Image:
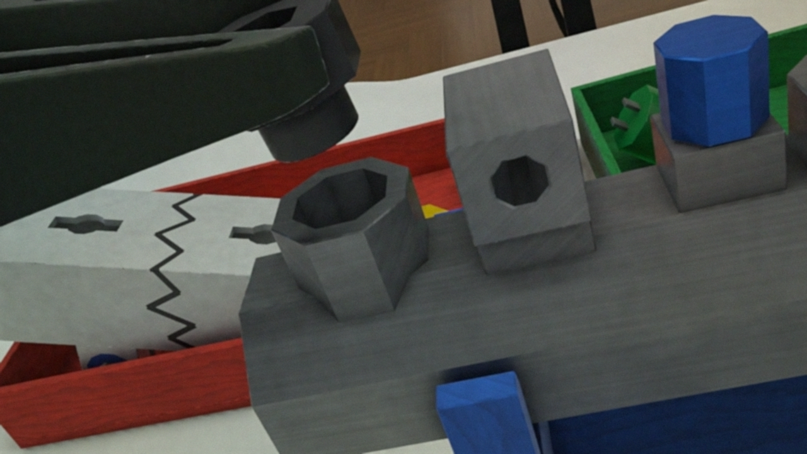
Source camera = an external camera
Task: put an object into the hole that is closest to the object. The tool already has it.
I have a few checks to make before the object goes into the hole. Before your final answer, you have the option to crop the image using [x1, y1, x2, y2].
[150, 0, 470, 320]
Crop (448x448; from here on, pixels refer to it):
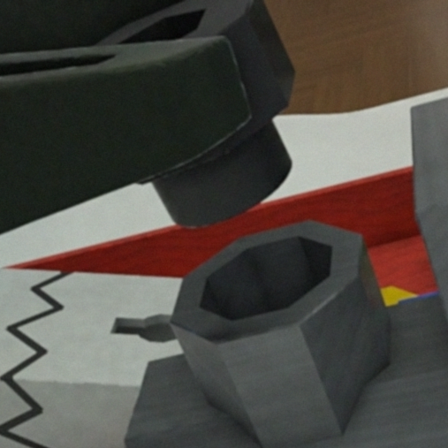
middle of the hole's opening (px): [266, 276]
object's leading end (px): [232, 190]
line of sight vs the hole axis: 61°
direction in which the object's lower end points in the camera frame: [0.37, 0.78, 0.51]
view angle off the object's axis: 68°
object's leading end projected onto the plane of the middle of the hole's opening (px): [267, 278]
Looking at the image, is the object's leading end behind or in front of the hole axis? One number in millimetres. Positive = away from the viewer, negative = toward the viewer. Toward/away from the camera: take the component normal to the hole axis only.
-1
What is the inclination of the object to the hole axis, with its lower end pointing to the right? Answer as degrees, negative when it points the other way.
+5
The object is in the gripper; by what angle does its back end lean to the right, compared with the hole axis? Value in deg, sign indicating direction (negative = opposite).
-5
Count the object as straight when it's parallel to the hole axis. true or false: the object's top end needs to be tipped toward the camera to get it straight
true
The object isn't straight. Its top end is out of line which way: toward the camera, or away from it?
away
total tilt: 5°
